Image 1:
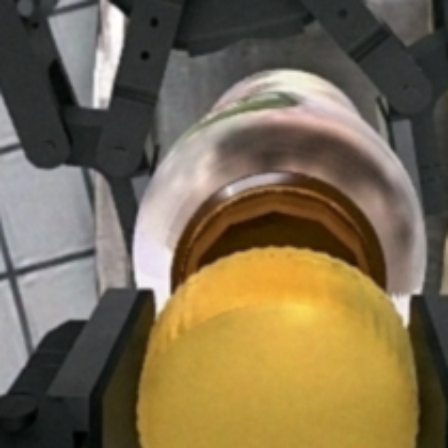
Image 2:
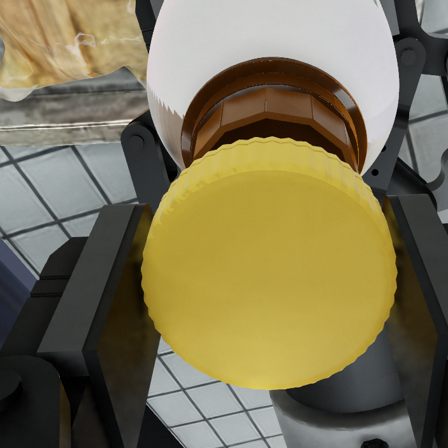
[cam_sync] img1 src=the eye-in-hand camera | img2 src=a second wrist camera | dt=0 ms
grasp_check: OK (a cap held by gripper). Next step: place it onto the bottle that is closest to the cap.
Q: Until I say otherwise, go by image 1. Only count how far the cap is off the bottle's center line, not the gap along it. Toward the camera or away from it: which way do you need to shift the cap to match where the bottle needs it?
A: Toward
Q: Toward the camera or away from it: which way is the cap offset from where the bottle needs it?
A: Away
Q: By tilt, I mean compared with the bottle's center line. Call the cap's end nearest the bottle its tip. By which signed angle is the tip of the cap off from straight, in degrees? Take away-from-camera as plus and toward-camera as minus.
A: -16°
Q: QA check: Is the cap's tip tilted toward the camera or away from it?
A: The tip is tilted 16° toward the camera.
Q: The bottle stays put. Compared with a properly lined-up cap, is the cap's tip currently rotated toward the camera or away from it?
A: The tip is rotated 16° toward the camera.
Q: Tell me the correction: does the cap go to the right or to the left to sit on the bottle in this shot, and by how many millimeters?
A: To the left, 0.6 millimeters
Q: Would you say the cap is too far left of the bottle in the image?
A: No
